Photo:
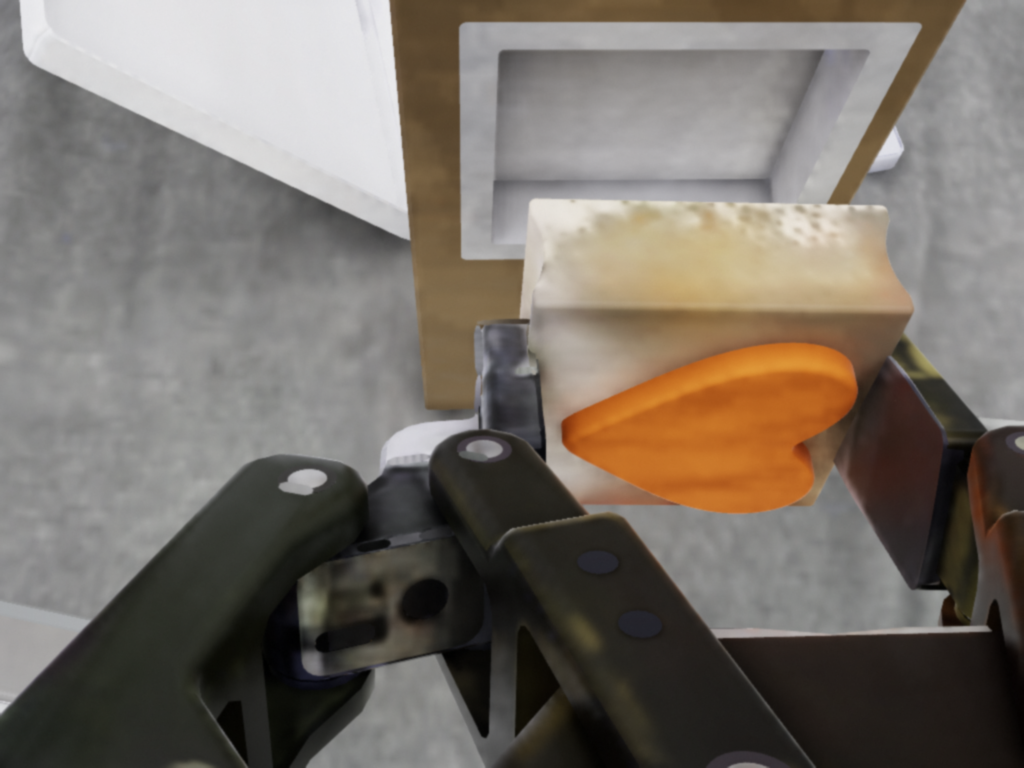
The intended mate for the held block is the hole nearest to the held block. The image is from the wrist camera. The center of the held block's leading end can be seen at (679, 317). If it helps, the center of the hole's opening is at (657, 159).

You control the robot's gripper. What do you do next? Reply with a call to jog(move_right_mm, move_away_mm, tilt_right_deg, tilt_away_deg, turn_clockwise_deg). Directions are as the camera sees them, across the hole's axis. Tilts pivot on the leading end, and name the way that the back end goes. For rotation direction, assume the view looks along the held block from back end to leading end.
jog(-1.1, 0.7, -2, 13, -1)
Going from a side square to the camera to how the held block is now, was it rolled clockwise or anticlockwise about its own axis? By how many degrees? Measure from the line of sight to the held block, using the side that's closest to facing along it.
13.8° clockwise
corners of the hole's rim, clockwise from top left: (498, 49), (871, 49), (776, 242), (491, 244)
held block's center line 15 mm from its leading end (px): (689, 399)
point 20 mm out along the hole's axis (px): (667, 270)
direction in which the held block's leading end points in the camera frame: [-0.02, -0.82, 0.58]
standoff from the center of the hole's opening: 28.5 mm
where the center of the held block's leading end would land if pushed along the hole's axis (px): (664, 156)
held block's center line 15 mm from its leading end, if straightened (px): (687, 410)
